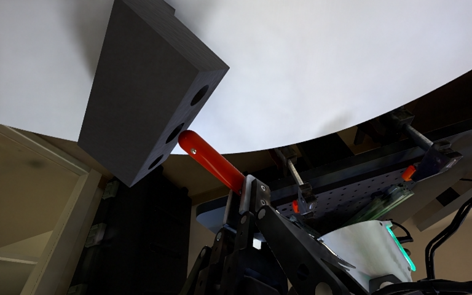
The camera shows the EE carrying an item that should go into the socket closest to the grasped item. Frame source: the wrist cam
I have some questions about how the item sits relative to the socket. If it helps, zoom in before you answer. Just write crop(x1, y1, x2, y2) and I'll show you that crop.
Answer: crop(140, 80, 250, 190)
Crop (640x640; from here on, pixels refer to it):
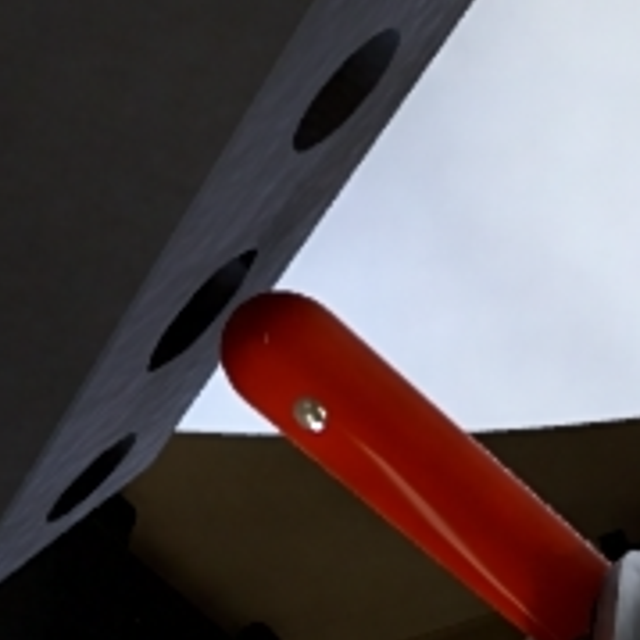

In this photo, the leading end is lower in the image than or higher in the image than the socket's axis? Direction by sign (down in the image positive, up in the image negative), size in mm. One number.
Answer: -2.9

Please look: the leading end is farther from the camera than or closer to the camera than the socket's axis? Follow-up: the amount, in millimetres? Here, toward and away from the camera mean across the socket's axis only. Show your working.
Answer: Leading end at (234, 310), socket at (202, 310)
Gap along the axis ≈ 2.8 mm
Pushed straight in, it lands at (219, 297)
Its miss has a component of 2.7 px farther from the camera
Scale that way ≈ 1.61 px/mm
Offset = 2.7 / 1.61 = 1.7 mm
Answer: farther, 1.7 mm

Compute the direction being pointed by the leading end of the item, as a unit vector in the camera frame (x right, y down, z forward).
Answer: [-0.75, -0.66, -0.09]

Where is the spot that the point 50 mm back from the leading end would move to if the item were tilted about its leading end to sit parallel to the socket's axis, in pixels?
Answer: (505, 545)

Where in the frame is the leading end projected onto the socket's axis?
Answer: (218, 324)
